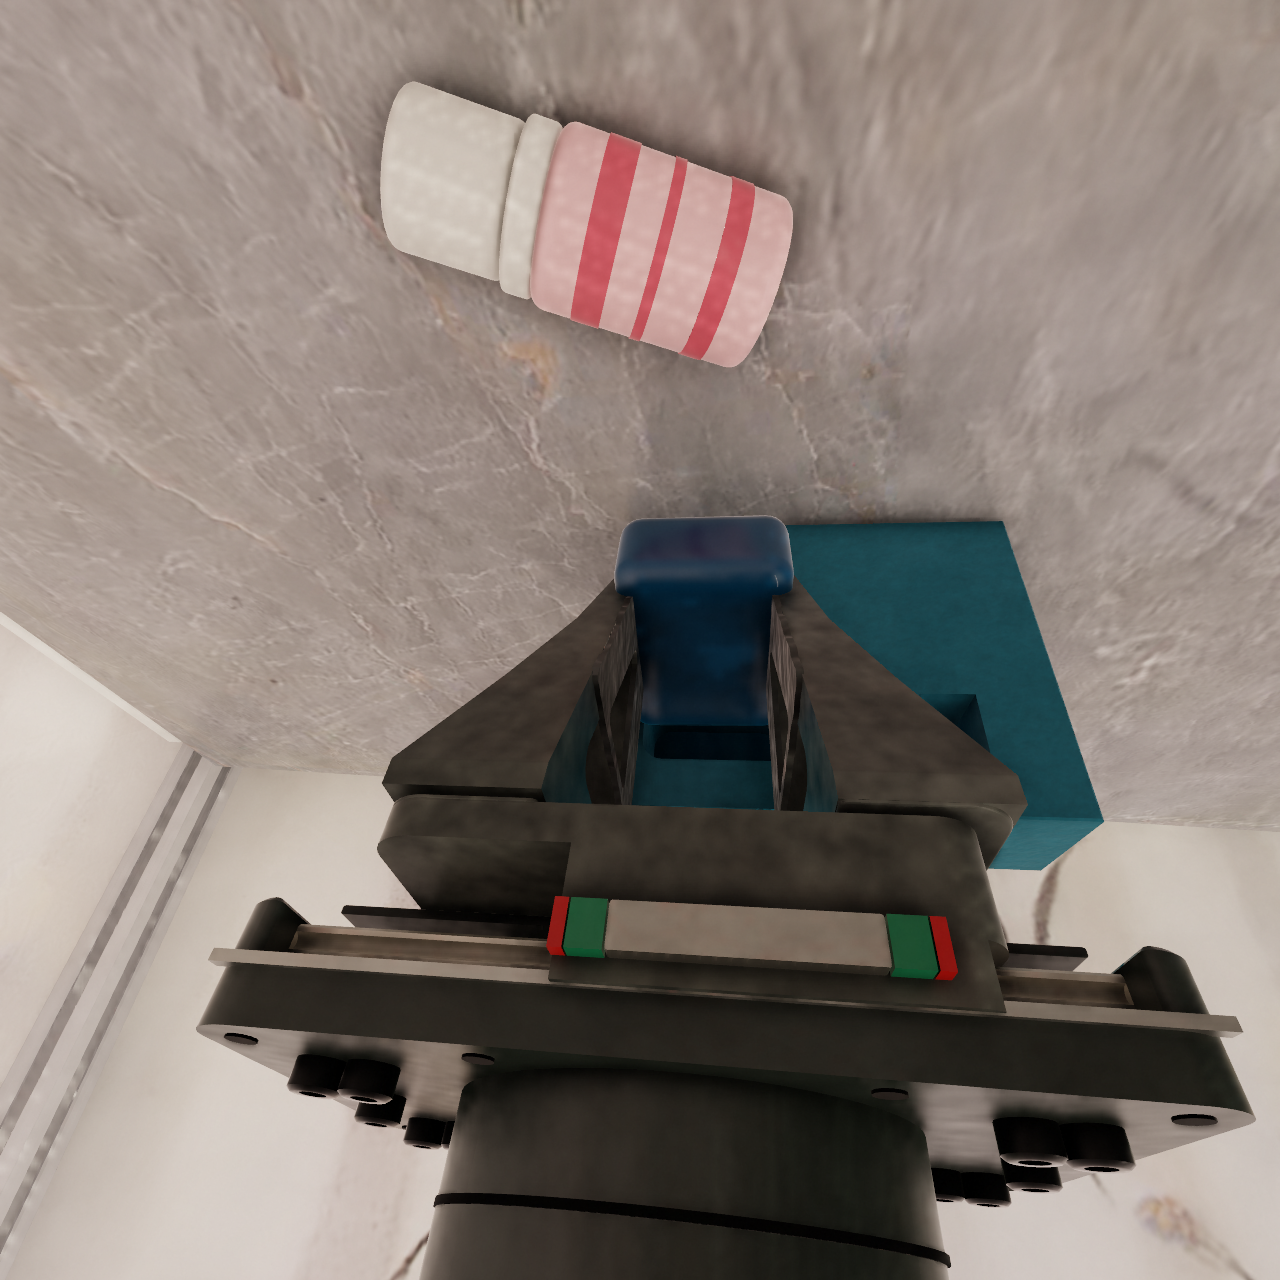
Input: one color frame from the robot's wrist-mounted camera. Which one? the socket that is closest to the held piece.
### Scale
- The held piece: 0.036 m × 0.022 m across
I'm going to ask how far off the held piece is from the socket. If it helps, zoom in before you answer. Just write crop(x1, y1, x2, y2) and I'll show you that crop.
crop(530, 460, 890, 820)
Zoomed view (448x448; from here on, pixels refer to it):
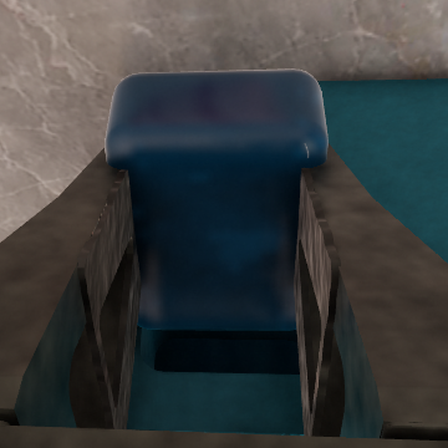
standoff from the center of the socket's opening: 5.7 mm
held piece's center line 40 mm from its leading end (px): [215, 143]

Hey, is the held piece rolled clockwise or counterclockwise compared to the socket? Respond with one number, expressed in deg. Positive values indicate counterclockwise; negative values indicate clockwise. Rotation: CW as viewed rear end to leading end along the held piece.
+0.3

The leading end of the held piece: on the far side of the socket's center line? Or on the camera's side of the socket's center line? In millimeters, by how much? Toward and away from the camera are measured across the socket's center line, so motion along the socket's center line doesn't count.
far side, 2.4 mm
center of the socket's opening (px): [231, 322]

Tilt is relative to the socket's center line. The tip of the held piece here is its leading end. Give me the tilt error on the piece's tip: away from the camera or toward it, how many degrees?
Toward the camera, 11.0°

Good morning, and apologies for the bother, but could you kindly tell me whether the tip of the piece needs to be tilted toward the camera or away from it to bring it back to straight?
Away
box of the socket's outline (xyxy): [138, 274, 325, 375]
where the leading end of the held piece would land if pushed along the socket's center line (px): [219, 312]
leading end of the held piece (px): [219, 298]
